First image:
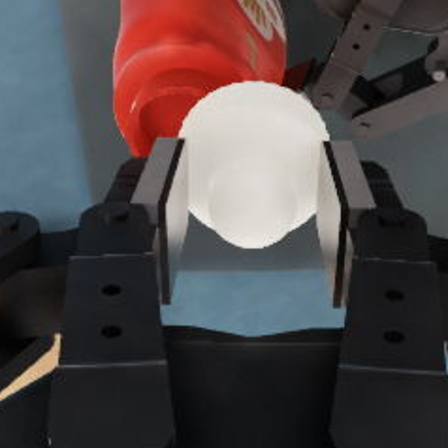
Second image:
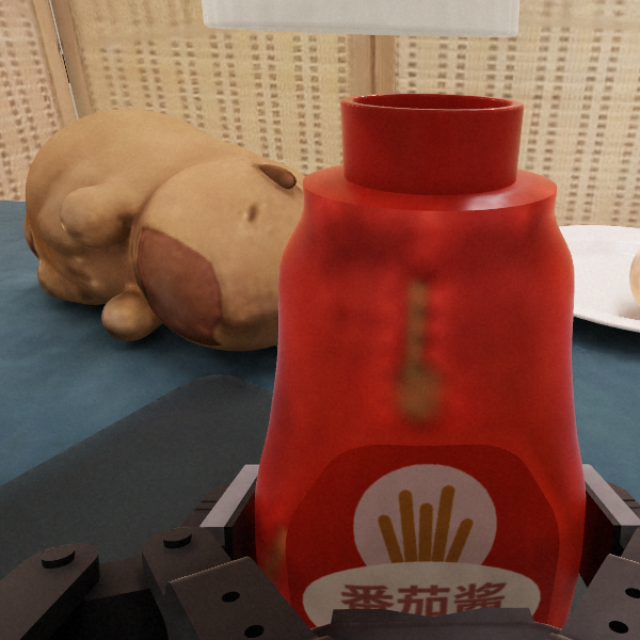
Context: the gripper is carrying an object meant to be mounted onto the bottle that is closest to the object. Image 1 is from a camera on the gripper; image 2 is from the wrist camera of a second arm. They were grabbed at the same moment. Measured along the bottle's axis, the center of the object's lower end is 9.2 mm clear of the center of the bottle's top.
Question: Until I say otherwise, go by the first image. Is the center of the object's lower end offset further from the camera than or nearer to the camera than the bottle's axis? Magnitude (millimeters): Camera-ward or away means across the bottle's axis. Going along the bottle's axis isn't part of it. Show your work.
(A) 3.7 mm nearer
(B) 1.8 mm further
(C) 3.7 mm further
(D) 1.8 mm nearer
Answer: The first image: leading end at [253, 150], bottle at [181, 136]
The second image: leading end at [364, 32], bottle at [431, 100]
Let g be the gap along the axis, d the offset away from the first image's camera, and s the offset to the right in the first image
s ≈ 19.1 mm
In the first image it looks -0.4 mm out along the axis: 0.49 g + 0.87 d - 0.09 s = -0.4
In the second image it looks 7.7 mm out along the axis: 1.0 g + 0.05 d - 0.07 s = 7.7
Solving: g = 9.2 mm, d = -3.7 mm
So: A
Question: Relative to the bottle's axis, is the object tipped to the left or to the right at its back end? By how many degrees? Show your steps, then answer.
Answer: Leading end at [253, 150]
30 mm back along its center line: [252, 218]
If it were straight, that would be at [252, 219]
The difference has a component of 0.4 px to the left
At about 4.62 px/mm, that's 0.4 / 4.62 = 0.1 mm
Its back end leans asin(0.1 / 30) = 0° that way
So: 0°
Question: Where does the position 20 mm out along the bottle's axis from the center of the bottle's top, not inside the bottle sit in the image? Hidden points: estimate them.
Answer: [172, 176]
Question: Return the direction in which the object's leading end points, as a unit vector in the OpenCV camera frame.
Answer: [0.02, -0.39, 0.92]
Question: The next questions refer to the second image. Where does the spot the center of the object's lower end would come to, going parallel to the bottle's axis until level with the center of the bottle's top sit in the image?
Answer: [366, 110]
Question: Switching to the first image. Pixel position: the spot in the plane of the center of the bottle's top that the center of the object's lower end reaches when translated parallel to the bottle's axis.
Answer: [253, 132]
